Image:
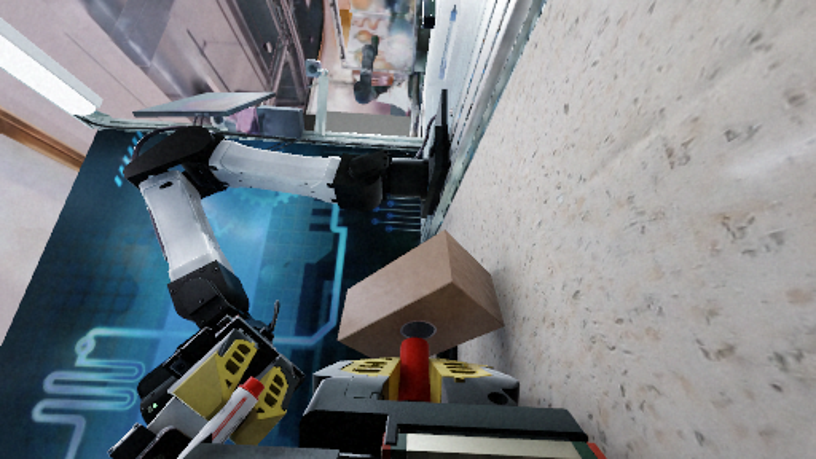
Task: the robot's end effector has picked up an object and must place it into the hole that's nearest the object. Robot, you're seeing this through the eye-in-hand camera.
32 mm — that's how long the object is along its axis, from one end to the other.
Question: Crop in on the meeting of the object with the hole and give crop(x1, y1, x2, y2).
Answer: crop(330, 250, 490, 410)
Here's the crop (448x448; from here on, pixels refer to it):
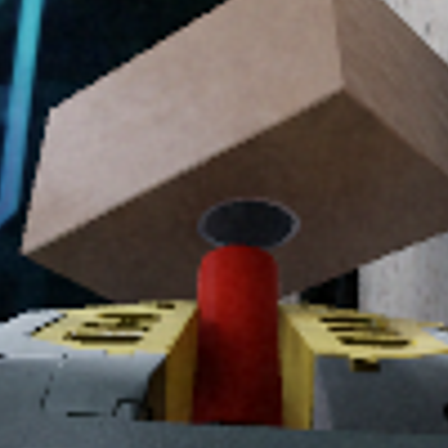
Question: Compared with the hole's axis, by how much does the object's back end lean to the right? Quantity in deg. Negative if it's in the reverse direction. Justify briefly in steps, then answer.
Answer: Leading end at (239, 268)
20 mm back along its center line: (237, 369)
If it were straight, that would be at (240, 374)
The difference has a component of 2.8 px to the left
At about 5.66 px/mm, that's 2.8 / 5.66 = 0.5 mm
Its back end leans asin(0.5 / 20) = 1° that way, so its leading end points to the right
Answer: -1
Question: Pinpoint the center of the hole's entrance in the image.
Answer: (248, 225)
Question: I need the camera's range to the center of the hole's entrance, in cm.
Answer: 18.2 cm
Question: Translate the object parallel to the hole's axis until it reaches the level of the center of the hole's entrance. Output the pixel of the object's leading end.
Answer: (238, 222)
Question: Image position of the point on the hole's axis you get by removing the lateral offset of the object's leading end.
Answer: (249, 271)
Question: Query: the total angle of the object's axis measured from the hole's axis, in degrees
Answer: 6°
